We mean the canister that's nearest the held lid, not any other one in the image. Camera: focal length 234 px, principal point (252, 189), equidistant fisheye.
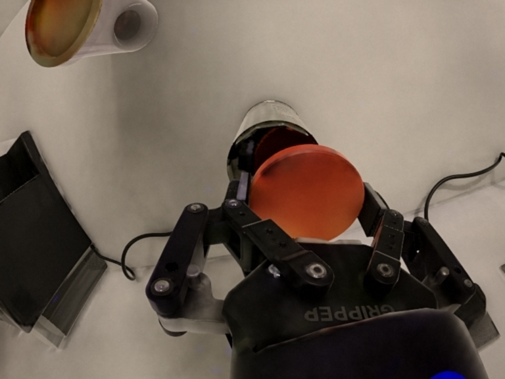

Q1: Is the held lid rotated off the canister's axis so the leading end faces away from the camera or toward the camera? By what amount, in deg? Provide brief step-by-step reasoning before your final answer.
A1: If it were straight, the held lid would be seen about 31° from end-on
It's seen about 36° from end-on
Its tail end leans 36 - 31 = 5° away from the camera, so its leading end points toward the camera
So: 5° toward

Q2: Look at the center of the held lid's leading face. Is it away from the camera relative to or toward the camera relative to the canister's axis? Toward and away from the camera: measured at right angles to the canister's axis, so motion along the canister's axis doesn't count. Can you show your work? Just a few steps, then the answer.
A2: Leading end at (305, 197), canister at (276, 173)
Gap along the axis ≈ 16.2 mm
Pushed straight on, it lands at (302, 186)
Its miss has a component of 17.8 px away from the camera
Scale that way ≈ 1.25 px/mm
Offset = 17.8 / 1.25 = 14.2 mm
So: away

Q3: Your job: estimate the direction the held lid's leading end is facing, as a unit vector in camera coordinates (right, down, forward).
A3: [0.05, -0.55, 0.84]

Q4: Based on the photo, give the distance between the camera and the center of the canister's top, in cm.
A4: 16.6 cm
